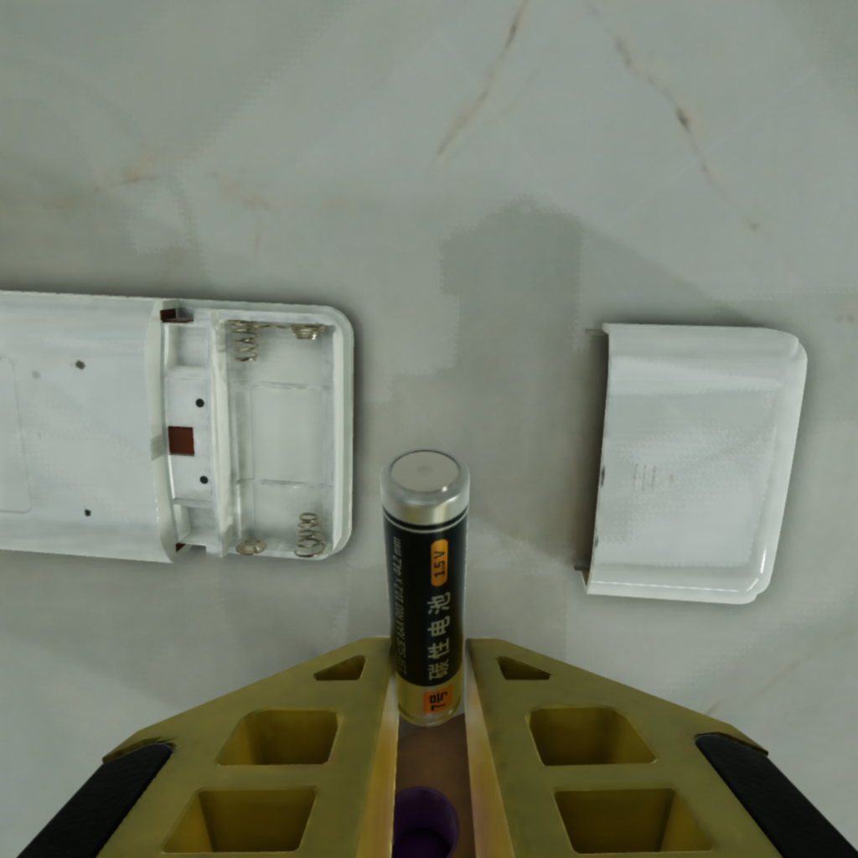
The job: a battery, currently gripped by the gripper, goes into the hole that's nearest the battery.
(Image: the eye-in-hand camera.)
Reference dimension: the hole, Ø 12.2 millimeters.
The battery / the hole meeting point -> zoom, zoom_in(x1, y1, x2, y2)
zoom_in(210, 428, 640, 858)
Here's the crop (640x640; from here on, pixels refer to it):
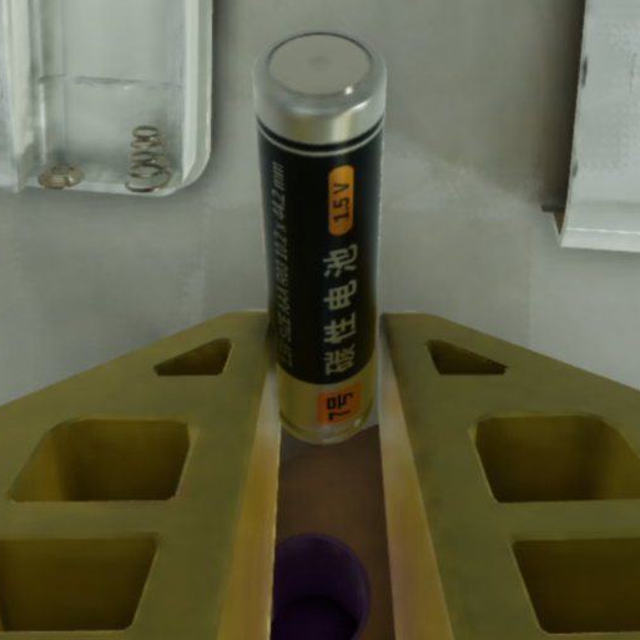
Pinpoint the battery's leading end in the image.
(323, 406)
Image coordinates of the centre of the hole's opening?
(310, 595)
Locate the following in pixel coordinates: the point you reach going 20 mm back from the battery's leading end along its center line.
(322, 277)
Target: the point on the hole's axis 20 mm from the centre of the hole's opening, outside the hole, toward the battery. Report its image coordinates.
(306, 504)
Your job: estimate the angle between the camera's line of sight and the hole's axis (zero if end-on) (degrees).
22
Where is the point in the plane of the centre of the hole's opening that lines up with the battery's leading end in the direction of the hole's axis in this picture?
(327, 524)
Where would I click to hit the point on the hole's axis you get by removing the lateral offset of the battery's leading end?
(304, 481)
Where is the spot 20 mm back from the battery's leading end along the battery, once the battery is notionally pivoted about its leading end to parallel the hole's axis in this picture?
(320, 280)
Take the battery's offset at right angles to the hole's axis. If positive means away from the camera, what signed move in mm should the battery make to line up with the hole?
-8 mm
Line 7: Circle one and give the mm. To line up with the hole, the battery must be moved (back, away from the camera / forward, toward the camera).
Forward, toward the camera, 8 mm
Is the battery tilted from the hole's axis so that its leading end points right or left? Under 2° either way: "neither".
neither
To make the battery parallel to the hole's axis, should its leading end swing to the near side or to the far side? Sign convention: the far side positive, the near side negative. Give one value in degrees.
1
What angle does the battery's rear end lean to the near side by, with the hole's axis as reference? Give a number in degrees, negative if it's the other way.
-1
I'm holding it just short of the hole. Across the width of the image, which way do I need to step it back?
To the left.
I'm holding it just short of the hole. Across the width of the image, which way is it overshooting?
To the right.
